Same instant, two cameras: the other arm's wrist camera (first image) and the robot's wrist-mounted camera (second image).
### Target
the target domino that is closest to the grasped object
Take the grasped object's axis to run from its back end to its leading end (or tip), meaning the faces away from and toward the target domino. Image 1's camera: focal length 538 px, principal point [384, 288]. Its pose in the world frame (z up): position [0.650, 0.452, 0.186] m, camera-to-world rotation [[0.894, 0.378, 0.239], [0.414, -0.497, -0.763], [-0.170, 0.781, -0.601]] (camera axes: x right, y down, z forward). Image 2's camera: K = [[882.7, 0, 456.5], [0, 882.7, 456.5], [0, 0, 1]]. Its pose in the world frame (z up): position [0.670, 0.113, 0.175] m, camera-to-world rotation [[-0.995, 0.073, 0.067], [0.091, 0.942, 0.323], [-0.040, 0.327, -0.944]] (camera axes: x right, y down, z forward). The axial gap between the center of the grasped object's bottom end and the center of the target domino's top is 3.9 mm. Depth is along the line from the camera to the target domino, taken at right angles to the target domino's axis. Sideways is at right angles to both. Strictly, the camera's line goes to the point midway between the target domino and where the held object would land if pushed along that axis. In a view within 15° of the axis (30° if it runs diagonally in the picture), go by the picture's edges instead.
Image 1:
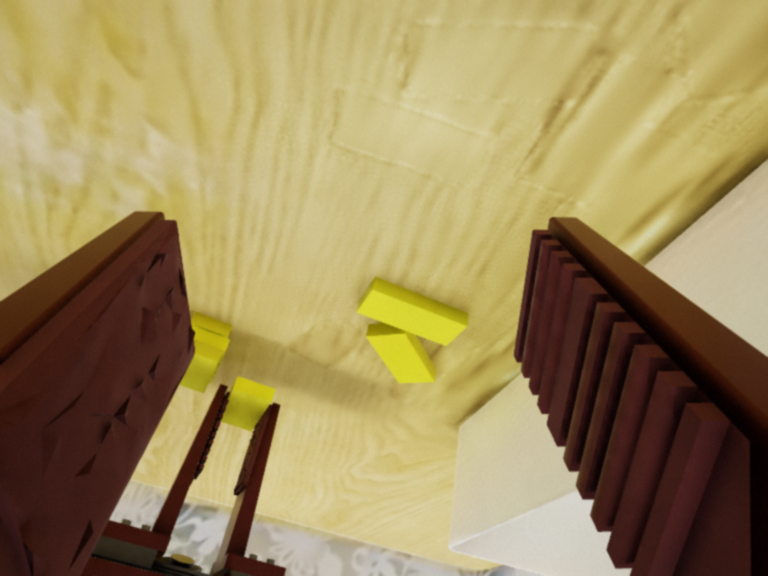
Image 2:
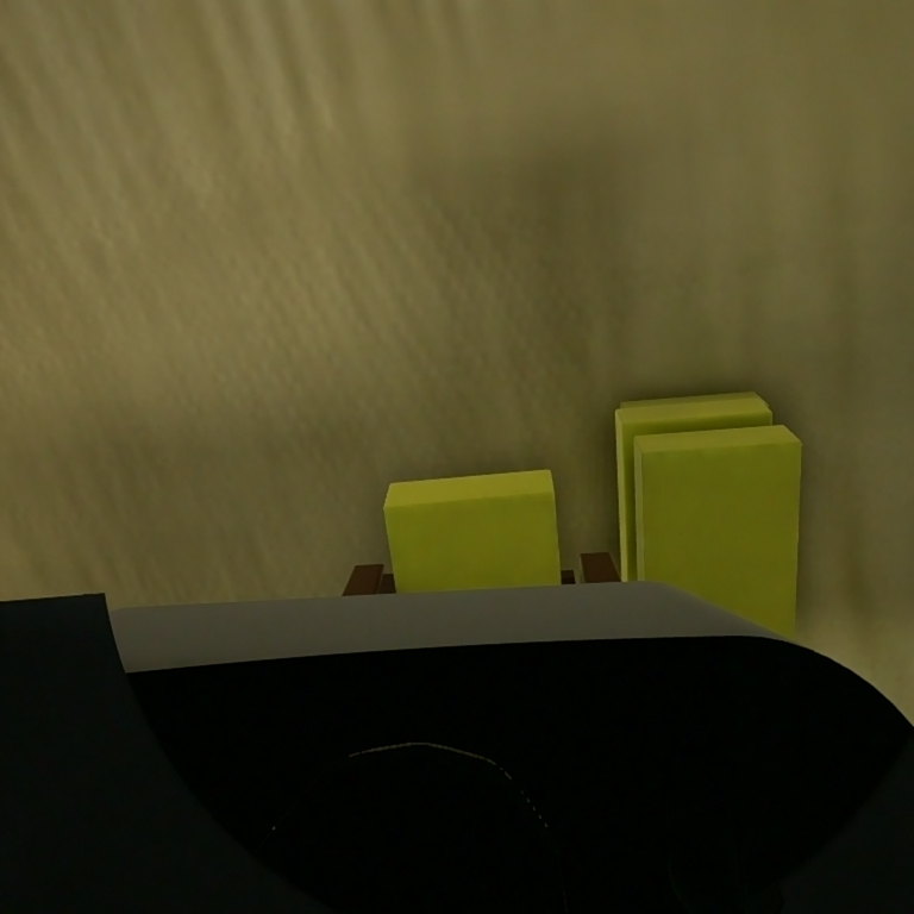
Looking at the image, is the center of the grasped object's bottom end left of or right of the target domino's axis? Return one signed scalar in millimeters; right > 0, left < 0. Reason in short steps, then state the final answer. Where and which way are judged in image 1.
Leading end at [247, 399], target domino at [192, 372]
Gap along the axis ≈ 3.9 mm
Pushed straight on, it lands at [249, 392]
Its miss has a component of 60.8 px right
Scale that way ≈ 1.93 px/mm
Offset = 60.8 / 1.93 = 31.5 mm
Final answer: 31.5
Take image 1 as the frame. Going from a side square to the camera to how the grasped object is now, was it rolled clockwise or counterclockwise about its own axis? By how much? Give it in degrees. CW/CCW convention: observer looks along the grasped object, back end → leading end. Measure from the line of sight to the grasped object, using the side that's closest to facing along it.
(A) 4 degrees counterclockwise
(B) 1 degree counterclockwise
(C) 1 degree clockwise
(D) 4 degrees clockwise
D
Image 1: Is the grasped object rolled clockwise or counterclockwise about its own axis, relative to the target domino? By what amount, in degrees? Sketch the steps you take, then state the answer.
Across its leading end, its midline runs from [229, 393] to [265, 405]
Matched to the target domino, that would run from [229, 392] to [264, 405]
So it's rolled about 1° counterclockwise
Final answer: Counterclockwise, 1 degree
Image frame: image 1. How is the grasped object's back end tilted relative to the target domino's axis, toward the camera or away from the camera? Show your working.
If it were straight, the grasped object would be seen about 68° from end-on
It's seen about 66° from end-on
Its back end leans 68 - 66 = 2° toward the camera, so its leading end points away from the camera
Final answer: Toward
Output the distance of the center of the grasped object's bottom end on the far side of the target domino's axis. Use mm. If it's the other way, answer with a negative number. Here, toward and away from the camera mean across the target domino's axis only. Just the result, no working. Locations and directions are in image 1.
1.5
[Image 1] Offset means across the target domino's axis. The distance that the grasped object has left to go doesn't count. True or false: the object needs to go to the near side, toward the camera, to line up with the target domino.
True
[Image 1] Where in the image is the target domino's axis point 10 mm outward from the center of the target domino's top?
[184, 389]
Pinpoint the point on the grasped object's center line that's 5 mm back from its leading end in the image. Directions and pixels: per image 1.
[244, 407]
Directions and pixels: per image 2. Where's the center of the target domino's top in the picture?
[720, 605]
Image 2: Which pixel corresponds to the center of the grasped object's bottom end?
[487, 631]
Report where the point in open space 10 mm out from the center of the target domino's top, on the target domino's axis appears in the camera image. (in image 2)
[740, 644]
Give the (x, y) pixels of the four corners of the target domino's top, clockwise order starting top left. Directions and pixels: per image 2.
[639, 451], [804, 439], [792, 742], [647, 749]
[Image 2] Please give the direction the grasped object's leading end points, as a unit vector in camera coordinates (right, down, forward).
[0.04, -0.36, 0.93]
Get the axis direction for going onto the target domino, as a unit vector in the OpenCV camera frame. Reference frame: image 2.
[0.04, -0.33, 0.94]
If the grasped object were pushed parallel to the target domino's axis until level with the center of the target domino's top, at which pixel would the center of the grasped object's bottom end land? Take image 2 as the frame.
[487, 617]
